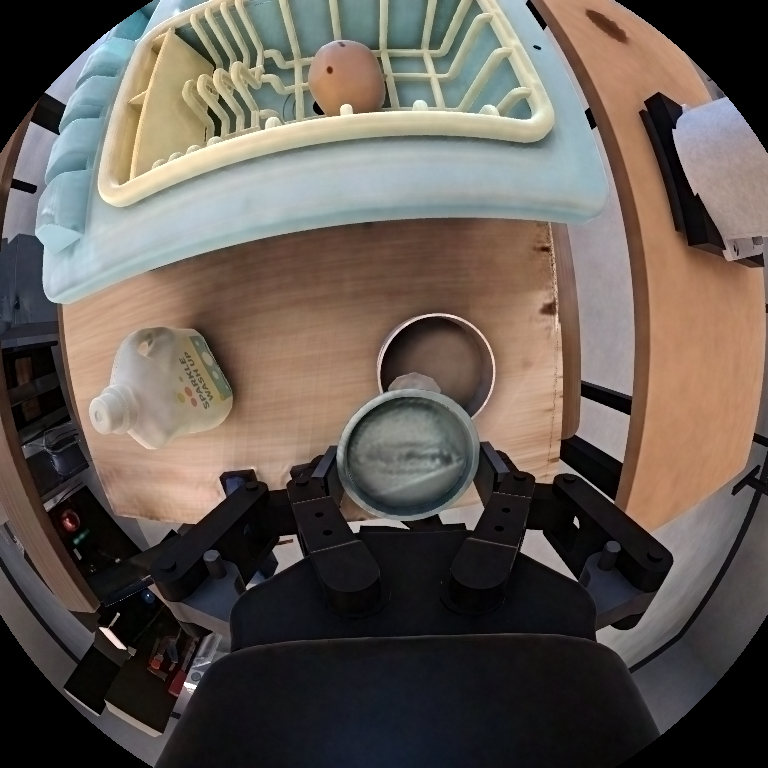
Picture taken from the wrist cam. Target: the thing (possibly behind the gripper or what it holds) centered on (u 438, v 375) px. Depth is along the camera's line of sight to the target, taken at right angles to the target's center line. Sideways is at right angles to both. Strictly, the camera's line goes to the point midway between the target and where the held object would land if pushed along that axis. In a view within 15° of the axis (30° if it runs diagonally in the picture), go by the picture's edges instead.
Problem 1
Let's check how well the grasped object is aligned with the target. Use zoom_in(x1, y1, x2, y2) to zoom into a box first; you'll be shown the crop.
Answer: zoom_in(270, 200, 670, 600)
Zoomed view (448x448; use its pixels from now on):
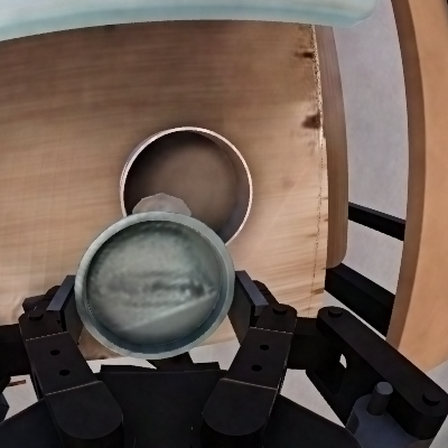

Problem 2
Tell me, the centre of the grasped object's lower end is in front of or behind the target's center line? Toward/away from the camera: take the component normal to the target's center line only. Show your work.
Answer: Leading end at [154, 284], target at [189, 196]
Gap along the axis ≈ 18.5 mm
Pushed straight in, it lands at [150, 268]
Its miss has a component of 41.7 px away from the viewer
Scale that way ≈ 2.07 px/mm
Offset = 41.7 / 2.07 = 20.1 mm
So: behind

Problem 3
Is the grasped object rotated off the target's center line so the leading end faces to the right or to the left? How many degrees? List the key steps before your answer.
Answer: Leading end at [154, 284]
10 mm back along its center line: [157, 294]
If it were straight, that would be at [157, 294]
The difference has a component of 0.3 px to the right
At about 2.53 px/mm, that's 0.3 / 2.53 = 0.1 mm
Its tail end leans asin(0.1 / 10) = 1° that way, so its leading end points to the left
So: left, 1°
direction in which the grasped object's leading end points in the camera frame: [-0.05, -0.18, 0.98]
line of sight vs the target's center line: 16°
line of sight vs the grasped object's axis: 24°
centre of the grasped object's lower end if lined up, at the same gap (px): [199, 203]
